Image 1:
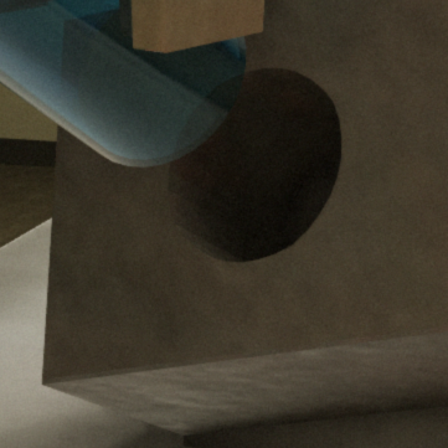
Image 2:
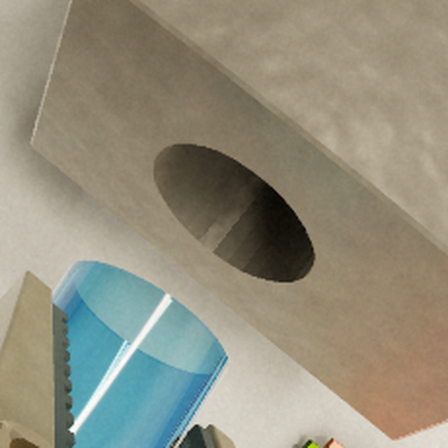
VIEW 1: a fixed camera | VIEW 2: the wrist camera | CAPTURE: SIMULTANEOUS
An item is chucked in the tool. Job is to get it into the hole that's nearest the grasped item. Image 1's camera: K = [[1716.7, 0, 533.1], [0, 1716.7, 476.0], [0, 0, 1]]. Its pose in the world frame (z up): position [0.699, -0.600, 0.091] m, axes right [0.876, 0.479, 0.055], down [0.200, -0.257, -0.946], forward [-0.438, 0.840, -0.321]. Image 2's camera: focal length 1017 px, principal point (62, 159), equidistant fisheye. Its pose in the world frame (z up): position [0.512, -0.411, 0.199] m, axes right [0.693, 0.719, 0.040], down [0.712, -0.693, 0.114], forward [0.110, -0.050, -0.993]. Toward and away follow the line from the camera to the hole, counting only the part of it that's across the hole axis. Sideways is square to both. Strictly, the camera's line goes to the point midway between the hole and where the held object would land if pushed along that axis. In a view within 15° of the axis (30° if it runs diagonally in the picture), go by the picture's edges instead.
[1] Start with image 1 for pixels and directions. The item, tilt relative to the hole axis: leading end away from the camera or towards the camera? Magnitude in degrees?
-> away, 3.8°

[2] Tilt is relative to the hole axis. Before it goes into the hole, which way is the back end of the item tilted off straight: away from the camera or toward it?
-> The back end is tilted 3.8° toward the camera.

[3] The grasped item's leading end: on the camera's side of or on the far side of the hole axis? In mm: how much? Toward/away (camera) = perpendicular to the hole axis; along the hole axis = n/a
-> far side, 2.4 mm

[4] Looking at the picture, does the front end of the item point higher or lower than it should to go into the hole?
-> lower

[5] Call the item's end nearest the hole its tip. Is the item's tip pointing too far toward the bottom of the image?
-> Yes

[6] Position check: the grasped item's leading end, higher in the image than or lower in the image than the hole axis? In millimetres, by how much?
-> higher, 3.2 mm

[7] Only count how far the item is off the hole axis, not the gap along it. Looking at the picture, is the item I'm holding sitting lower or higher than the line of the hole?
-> higher
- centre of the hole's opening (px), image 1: (252, 164)
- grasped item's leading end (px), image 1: (157, 73)
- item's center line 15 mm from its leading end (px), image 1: (91, 20)
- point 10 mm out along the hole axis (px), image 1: (212, 137)
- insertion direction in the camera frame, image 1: [0.40, 0.19, 0.89]
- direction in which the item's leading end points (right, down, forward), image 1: [0.32, 0.20, 0.92]
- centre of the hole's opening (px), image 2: (231, 215)
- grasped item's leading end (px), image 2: (146, 321)
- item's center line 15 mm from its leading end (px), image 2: (85, 410)
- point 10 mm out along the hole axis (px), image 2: (192, 264)
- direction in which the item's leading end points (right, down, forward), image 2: [0.56, -0.72, 0.41]
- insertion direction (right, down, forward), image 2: [0.63, -0.67, 0.40]
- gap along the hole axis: 22.6 mm
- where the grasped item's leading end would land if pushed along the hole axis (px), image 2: (239, 206)
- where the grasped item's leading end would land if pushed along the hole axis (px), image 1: (254, 137)
